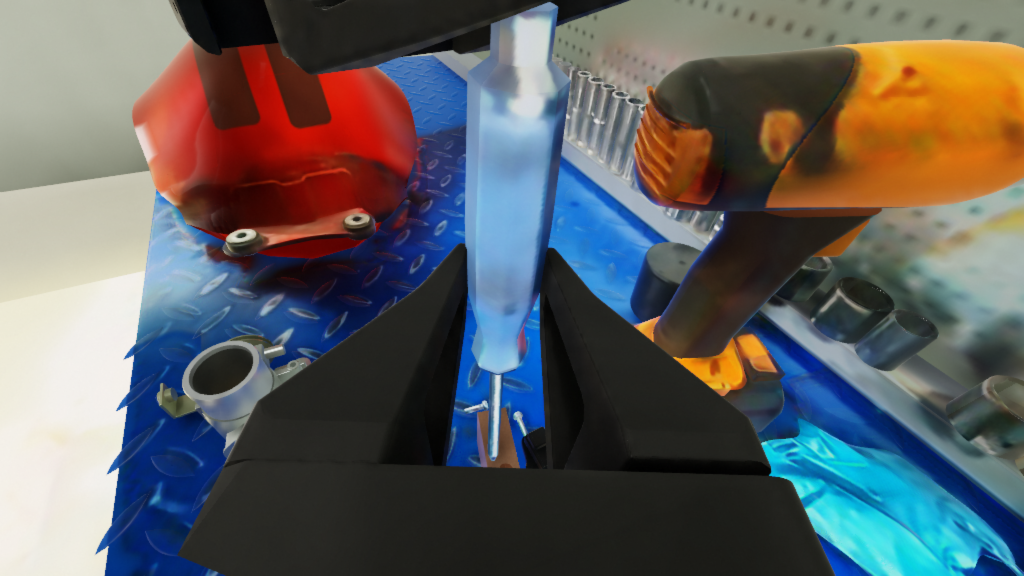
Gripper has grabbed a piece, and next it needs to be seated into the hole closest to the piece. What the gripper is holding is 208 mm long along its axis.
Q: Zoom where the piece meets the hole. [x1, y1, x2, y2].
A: [440, 410, 540, 510]
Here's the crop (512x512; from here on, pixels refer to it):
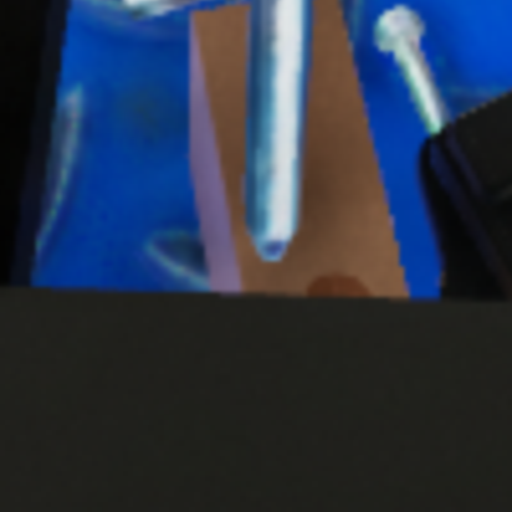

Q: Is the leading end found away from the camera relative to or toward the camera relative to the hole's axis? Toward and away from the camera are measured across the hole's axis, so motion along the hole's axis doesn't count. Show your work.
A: Leading end at [270, 252], hole at [339, 300]
Gap along the axis ≈ 0.1 mm
Pushed straight in, it lands at [270, 253]
Its miss has a component of 38.0 px away from the camera
Scale that way ≈ 9.55 px/mm
Offset = 38.0 / 9.55 = 4.0 mm
Final answer: away

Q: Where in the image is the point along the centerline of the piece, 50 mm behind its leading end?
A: [286, 27]

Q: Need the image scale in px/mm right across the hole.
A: 9.4

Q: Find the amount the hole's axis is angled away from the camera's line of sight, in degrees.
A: 21°

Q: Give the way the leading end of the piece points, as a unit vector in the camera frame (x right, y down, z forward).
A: [-0.06, 0.71, 0.70]
